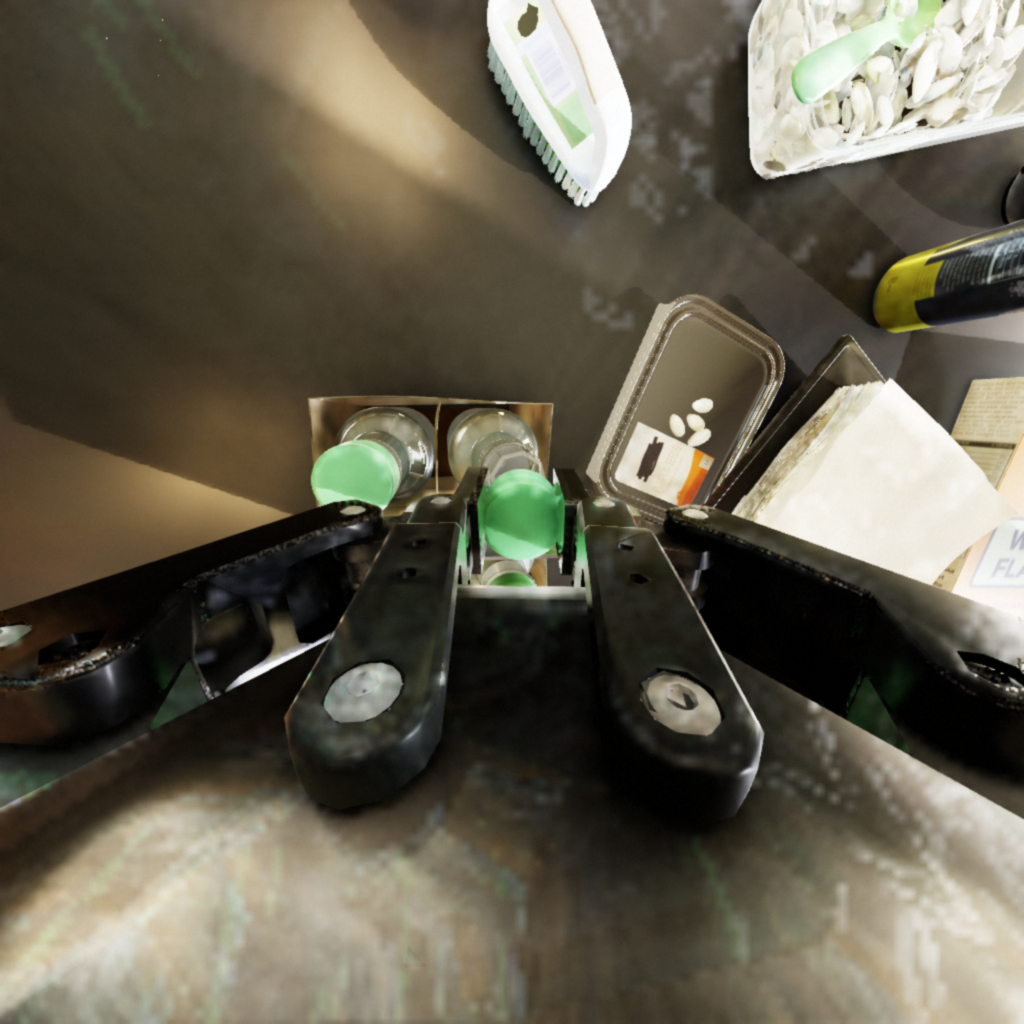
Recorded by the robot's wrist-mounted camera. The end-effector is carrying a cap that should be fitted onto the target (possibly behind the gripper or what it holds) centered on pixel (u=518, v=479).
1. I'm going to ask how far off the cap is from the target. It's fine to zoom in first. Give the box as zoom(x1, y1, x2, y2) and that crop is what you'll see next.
zoom(450, 440, 620, 610)
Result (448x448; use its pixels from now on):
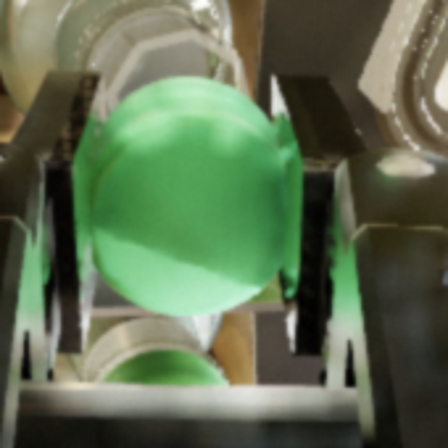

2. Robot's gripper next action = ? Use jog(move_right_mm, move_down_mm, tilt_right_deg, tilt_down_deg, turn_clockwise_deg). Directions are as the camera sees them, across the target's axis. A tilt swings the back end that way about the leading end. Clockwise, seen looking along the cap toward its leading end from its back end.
jog(0.2, -7.7, 11, -5, 0)

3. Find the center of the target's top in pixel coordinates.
(180, 103)

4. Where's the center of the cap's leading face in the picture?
(186, 168)

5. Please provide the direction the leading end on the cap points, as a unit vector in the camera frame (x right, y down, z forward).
[0.01, -0.36, 0.93]

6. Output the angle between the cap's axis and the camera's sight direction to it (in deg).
20 degrees

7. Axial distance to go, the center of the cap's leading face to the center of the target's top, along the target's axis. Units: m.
0.0052 m

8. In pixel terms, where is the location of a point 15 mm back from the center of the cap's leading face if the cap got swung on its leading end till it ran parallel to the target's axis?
(212, 201)

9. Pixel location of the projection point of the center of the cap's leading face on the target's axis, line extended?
(188, 111)

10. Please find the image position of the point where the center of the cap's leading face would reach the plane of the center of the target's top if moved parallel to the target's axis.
(178, 158)
